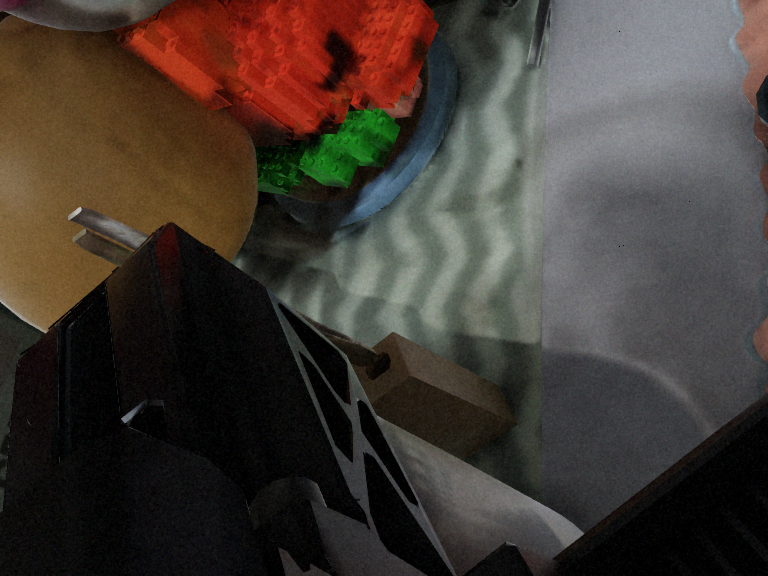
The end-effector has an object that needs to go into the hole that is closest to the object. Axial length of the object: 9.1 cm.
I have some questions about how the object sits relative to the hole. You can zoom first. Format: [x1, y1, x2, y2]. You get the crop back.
[290, 270, 440, 420]
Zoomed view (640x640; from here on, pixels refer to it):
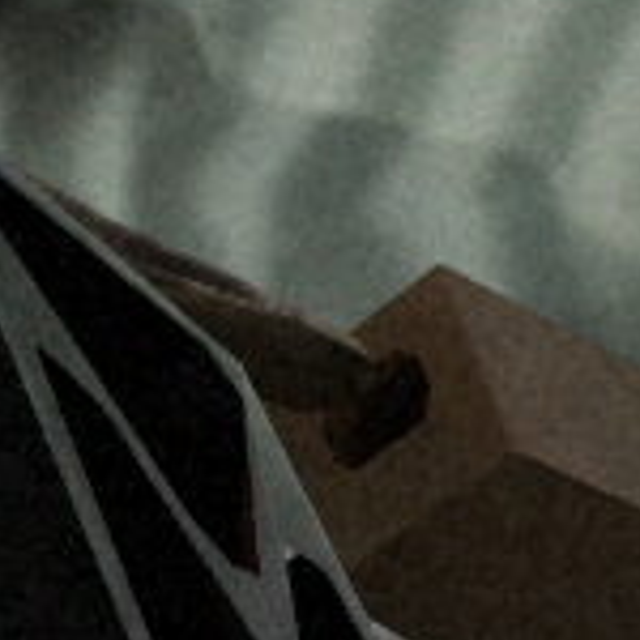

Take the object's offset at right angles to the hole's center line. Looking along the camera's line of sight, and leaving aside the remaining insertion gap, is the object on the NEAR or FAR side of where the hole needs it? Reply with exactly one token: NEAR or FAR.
FAR

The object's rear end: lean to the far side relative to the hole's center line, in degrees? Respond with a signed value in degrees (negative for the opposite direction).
-12

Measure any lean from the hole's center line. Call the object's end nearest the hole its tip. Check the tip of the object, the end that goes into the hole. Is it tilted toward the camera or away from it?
Away from it
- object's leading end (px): (350, 388)
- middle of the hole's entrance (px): (375, 409)
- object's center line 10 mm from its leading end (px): (267, 349)
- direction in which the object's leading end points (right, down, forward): [0.44, 0.30, 0.85]

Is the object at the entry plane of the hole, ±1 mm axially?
yes
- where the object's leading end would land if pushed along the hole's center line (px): (354, 390)
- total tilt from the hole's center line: 12°
